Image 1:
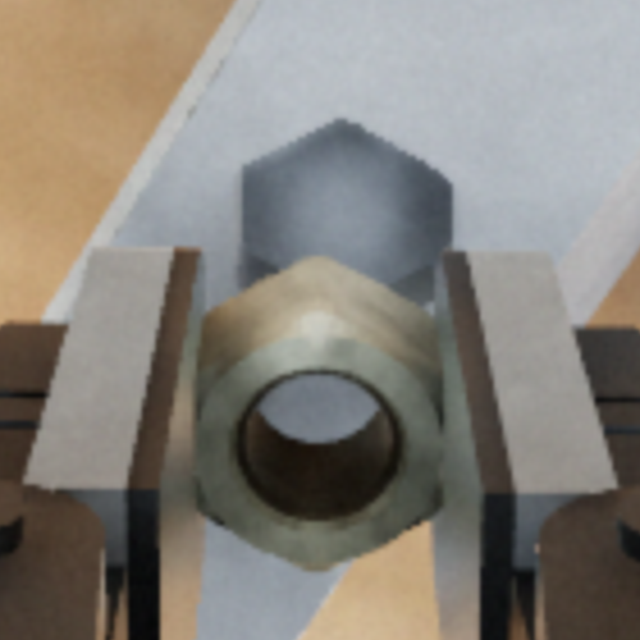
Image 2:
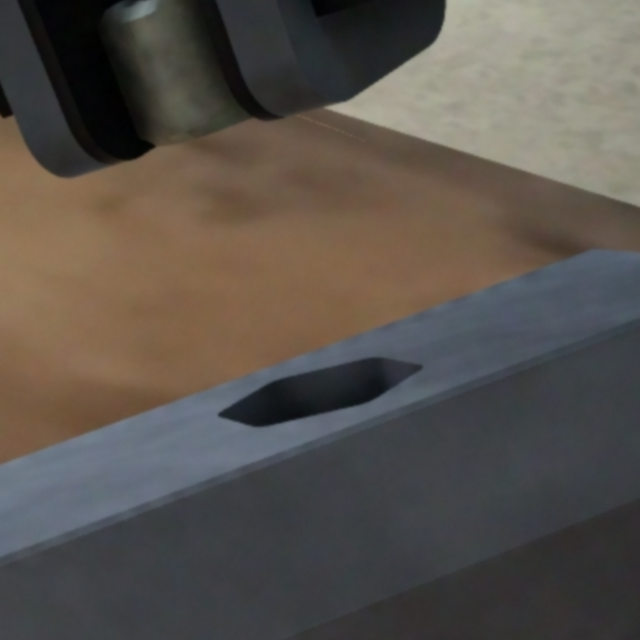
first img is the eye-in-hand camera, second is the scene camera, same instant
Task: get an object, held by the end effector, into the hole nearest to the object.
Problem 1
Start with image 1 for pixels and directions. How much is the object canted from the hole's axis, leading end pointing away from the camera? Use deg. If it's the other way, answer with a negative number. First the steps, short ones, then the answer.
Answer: Leading end at (317, 375)
10 mm back along its center line: (318, 443)
If it were straight, that would be at (306, 456)
The difference has a component of 14.3 px nearer to the camera
At about 14.78 px/mm, that's 14.3 / 14.78 = 1.0 mm
Its rear end leans asin(1.0 / 10) = 6° that way, so its leading end points further from the camera
=> 6
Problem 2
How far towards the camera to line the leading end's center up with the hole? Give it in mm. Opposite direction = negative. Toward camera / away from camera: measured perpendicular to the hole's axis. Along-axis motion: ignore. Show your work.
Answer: Image 1: leading end at (317, 375), hole at (341, 233)
Image 2: leading end at (239, 109), hole at (319, 391)
Let g be the gap along the axis, d the offset away from image 1's camera, and s the offset to the right in image 1
s ≈ -0.2 mm
In image 1 it looks 9.0 mm out along the axis: 0.43 g + 0.9 d = 9.0
In image 2 it looks 23.3 mm out along the axis: 0.97 g + 0.17 d + 0.16 s = 23.3
Solving: g = 24.3 mm, d = -1.6 mm
=> -1.6
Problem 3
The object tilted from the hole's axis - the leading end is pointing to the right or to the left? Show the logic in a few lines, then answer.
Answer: Leading end at (317, 375)
10 mm back along its center line: (318, 443)
If it were straight, that would be at (306, 456)
The difference has a component of 10.1 px to the right
At about 16.92 px/mm, that's 10.1 / 16.92 = 0.6 mm
Its rear end leans asin(0.6 / 10) = 3° that way, so its leading end points to the left
=> left
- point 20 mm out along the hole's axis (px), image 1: (323, 366)
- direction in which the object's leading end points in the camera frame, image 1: [0.01, -0.27, 0.96]
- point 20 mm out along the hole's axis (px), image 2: (262, 157)
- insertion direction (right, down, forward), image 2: [0.27, 0.90, 0.33]
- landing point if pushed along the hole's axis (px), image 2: (309, 397)
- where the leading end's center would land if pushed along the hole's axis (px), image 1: (340, 212)
